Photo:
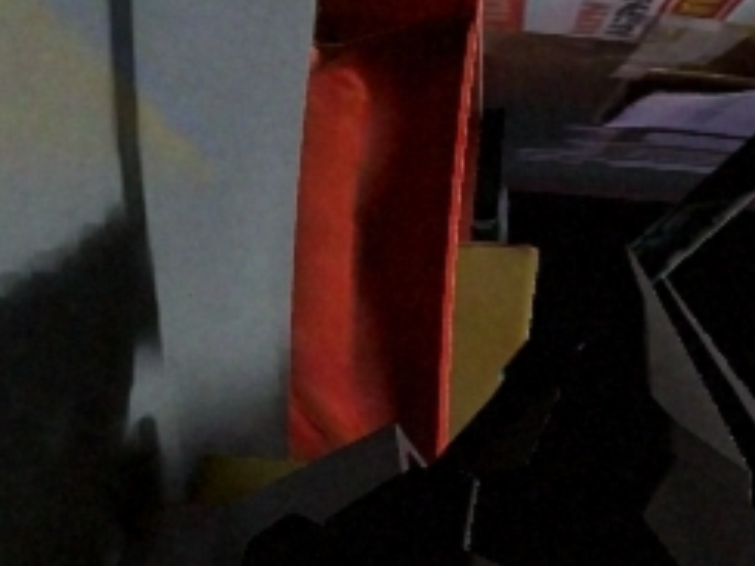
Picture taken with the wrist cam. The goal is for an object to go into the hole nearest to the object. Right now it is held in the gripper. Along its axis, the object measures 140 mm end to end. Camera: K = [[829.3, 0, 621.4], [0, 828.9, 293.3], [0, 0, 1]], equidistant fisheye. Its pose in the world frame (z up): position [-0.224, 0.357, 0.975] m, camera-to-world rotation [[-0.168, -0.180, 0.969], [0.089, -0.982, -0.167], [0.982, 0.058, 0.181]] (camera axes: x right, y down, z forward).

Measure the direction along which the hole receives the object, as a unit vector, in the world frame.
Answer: [0.00, -0.51, -0.86]
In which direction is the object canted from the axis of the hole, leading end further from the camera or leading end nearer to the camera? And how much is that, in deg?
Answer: Further, 24.1 degrees
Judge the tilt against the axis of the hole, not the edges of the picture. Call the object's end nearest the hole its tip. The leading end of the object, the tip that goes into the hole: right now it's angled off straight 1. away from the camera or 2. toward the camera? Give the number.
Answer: 1
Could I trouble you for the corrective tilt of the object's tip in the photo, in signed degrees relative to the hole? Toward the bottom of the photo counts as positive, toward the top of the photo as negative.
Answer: -12.3°
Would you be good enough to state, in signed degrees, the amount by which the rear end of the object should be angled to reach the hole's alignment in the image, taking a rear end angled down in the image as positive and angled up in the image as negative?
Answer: +12.3°
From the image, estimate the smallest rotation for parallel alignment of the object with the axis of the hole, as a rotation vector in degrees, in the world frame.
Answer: [19, 16, -10]
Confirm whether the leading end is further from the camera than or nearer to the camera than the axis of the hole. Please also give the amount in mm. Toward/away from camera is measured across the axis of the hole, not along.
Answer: Unclear from this view: somewhere between 4 mm further and 16 mm further. A closer look or another angle would help.
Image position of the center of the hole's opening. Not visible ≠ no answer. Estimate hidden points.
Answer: (418, 473)
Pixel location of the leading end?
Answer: (509, 382)
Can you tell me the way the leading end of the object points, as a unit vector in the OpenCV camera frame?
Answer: [-0.71, 0.62, 0.32]
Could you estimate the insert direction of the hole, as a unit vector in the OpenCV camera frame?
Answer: [-0.89, 0.45, -0.07]
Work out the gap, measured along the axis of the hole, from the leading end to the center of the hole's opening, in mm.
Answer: 26 mm
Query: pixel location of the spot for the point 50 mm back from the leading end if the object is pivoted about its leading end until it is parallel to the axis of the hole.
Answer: (711, 279)
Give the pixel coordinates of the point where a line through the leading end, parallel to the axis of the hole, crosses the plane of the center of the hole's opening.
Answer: (407, 433)
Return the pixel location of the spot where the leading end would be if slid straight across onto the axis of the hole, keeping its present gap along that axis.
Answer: (524, 421)
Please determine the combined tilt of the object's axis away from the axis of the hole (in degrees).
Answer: 26.9 degrees
